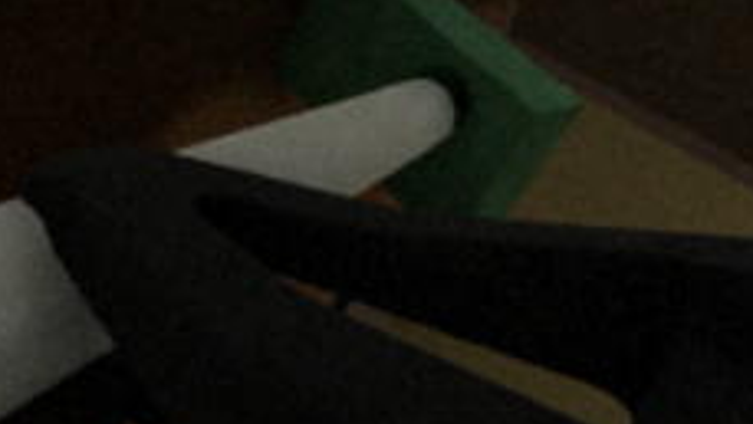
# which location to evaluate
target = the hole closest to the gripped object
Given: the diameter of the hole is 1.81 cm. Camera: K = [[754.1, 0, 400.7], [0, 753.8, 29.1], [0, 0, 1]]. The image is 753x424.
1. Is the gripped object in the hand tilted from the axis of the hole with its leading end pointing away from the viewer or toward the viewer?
Away
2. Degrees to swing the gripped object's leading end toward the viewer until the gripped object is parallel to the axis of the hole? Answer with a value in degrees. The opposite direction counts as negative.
17
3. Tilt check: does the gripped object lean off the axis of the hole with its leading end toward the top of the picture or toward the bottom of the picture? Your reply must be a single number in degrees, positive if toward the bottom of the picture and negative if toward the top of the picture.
-4
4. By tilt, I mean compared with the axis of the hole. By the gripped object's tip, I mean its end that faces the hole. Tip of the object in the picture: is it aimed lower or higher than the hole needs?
higher
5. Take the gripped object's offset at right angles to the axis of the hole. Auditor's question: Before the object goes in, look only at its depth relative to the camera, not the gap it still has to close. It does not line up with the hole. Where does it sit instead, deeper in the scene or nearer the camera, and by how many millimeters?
Deeper in the scene, 2.4 mm
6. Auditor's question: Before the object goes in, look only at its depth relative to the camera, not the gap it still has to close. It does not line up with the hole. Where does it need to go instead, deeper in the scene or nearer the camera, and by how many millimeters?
Nearer the camera, 2.4 mm
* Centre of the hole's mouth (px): [439, 99]
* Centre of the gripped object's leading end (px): [422, 112]
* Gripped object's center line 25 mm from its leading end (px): [388, 127]
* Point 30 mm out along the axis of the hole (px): [366, 111]
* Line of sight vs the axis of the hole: 34°
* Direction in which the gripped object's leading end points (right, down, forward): [0.32, -0.03, 0.95]
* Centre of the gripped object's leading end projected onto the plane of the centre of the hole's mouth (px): [433, 110]
